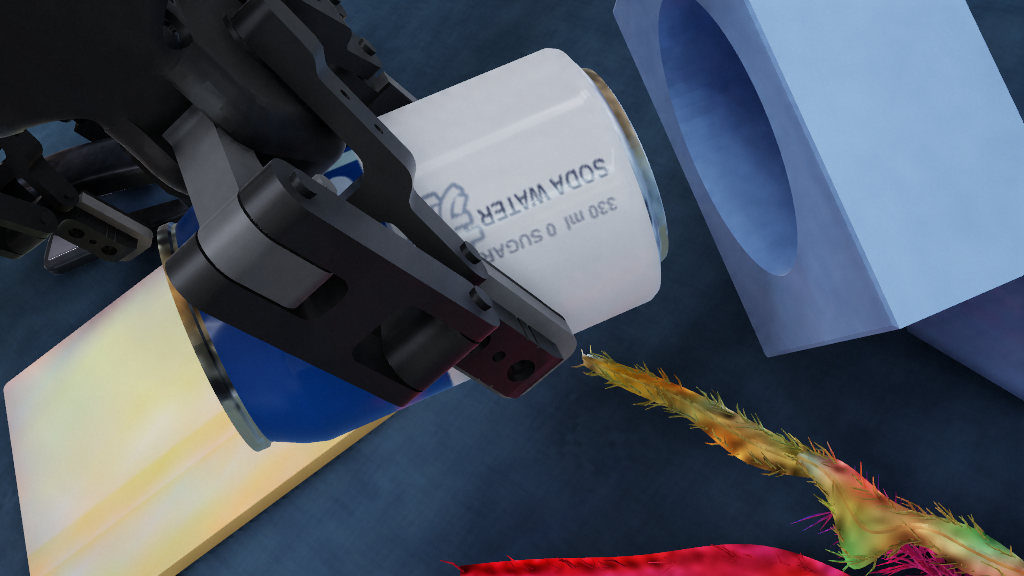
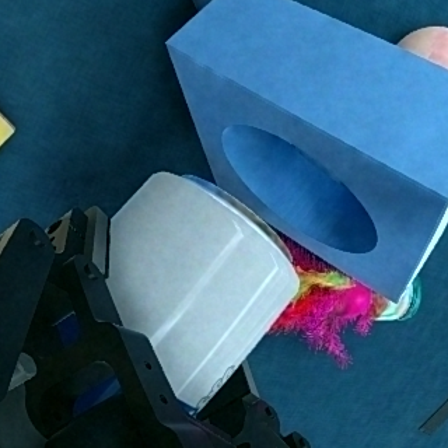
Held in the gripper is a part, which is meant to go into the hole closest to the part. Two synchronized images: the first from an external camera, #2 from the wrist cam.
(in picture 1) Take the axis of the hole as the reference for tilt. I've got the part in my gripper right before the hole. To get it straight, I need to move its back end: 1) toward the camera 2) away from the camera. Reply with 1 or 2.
2
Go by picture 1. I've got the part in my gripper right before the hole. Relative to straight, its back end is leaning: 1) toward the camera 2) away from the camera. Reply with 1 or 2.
1
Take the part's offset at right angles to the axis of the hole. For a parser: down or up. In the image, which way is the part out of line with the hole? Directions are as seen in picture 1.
up
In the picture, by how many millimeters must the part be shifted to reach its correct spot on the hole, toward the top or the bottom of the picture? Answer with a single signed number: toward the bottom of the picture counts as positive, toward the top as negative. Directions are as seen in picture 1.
+2.9 mm
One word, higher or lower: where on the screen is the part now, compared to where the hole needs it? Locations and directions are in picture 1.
higher
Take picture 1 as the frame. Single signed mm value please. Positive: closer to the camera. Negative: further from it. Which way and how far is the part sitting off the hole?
-10.0
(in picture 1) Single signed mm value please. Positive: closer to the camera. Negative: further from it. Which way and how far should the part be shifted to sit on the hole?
10.0
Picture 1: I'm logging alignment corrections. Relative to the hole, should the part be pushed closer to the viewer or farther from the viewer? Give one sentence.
It should be pushed closer to the viewer.
